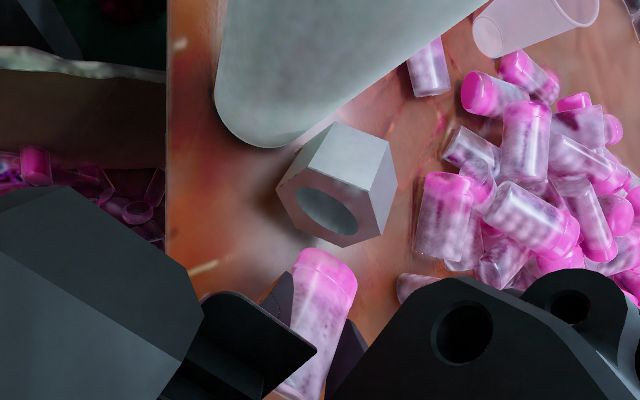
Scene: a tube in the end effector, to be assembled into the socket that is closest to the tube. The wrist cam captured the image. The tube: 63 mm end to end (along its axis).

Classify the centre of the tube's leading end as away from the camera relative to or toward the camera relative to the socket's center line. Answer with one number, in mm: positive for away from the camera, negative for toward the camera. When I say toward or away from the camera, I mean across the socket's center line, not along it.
+15.9
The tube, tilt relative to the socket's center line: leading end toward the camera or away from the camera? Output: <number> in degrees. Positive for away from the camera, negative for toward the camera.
+4
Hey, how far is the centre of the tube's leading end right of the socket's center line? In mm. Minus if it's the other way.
+13.4
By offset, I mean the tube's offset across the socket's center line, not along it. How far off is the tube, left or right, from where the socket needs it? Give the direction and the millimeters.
13.4 mm right
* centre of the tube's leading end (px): (331, 265)
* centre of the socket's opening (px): (327, 212)
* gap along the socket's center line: 19.3 mm
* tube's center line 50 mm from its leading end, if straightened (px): (292, 359)
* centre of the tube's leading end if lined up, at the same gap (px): (313, 240)
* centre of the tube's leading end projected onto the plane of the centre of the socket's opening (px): (342, 237)
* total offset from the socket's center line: 20.8 mm
